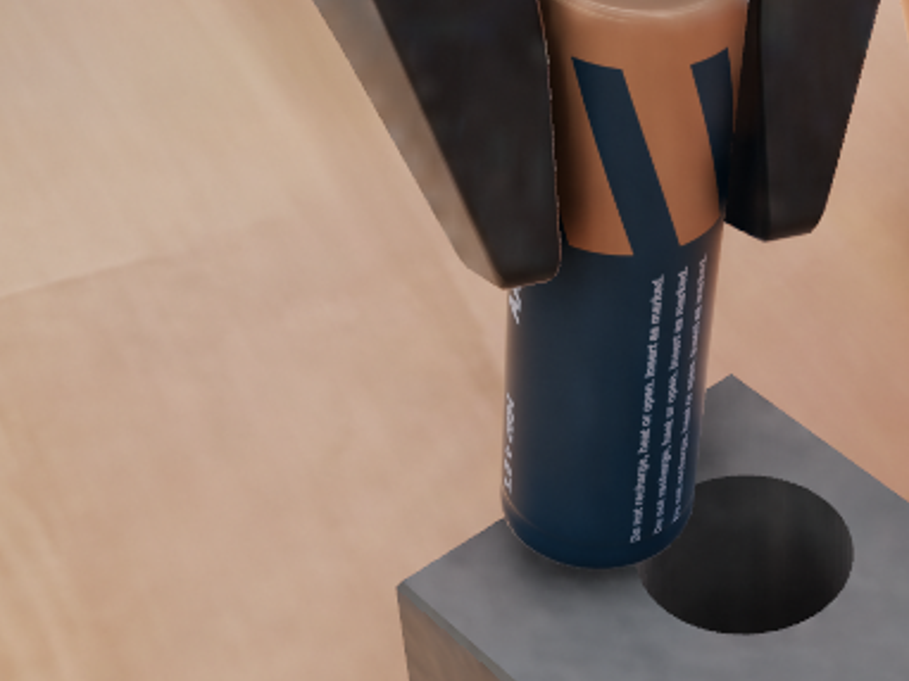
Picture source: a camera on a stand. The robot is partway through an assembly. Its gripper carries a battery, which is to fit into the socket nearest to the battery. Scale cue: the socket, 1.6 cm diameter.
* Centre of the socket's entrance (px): (745, 552)
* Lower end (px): (596, 502)
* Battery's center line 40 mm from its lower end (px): (628, 67)
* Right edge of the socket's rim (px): (853, 547)
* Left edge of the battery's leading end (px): (499, 500)
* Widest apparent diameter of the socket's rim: 218 px
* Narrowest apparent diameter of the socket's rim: 159 px
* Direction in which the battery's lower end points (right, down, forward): [-0.14, 0.75, 0.65]
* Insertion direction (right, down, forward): [-0.05, 0.76, 0.65]
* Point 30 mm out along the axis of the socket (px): (743, 236)
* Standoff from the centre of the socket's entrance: 1.3 mm
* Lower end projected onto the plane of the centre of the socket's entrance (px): (597, 514)
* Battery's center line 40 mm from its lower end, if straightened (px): (569, 59)
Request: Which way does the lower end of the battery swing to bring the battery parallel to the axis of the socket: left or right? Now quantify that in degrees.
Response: Right, 5 degrees
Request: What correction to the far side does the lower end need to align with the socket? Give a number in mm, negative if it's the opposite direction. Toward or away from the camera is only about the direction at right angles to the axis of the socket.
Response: -4.5
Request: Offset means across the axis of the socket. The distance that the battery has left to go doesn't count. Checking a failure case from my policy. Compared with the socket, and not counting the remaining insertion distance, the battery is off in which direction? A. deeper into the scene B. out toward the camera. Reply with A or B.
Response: A
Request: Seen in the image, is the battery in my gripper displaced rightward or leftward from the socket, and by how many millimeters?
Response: Leftward, 10.8 mm
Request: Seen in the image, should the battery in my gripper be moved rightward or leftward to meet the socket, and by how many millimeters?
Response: Rightward, 10.8 mm
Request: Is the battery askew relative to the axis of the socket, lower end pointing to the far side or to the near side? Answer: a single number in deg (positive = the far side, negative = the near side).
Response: 1
